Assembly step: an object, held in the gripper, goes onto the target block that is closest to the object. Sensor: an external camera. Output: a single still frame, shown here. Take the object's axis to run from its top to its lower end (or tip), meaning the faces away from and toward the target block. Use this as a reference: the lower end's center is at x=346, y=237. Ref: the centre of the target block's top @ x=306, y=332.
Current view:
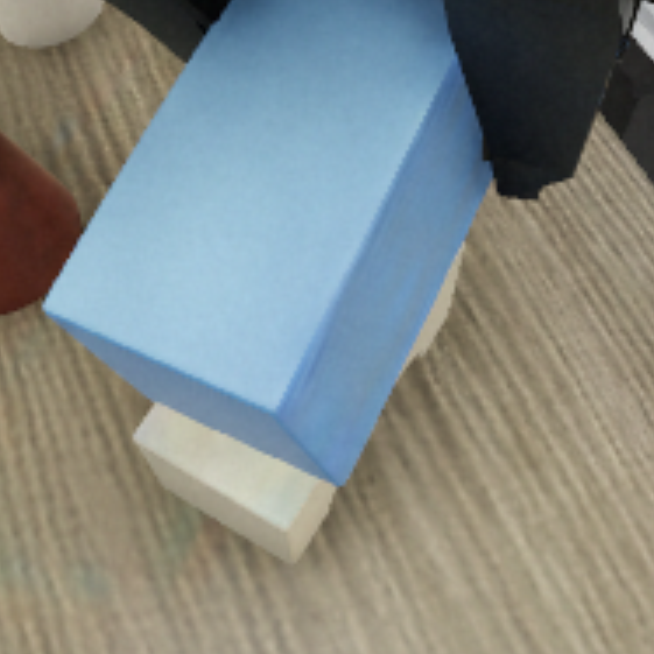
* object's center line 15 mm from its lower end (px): x=316, y=174
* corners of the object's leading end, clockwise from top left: x=346, y=43, x=534, y=89, x=343, y=491, x=146, y=398
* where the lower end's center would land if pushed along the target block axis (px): x=344, y=351
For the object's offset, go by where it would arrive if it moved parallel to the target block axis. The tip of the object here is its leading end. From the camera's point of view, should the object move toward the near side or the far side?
Toward the far side.
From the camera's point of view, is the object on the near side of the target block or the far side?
The near side.
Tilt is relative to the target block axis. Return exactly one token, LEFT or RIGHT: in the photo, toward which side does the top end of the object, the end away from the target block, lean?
LEFT
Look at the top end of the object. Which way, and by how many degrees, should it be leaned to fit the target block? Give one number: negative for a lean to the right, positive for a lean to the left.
-14°
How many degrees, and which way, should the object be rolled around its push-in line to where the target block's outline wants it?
3° clockwise.
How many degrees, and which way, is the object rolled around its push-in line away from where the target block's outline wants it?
3° counterclockwise.
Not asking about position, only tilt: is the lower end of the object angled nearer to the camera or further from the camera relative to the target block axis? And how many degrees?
1° further
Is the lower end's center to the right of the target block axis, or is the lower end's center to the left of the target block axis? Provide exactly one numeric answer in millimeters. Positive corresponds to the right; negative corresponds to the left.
6.1
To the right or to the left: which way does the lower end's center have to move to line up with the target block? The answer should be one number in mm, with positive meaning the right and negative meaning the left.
-6.1
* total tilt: 14°
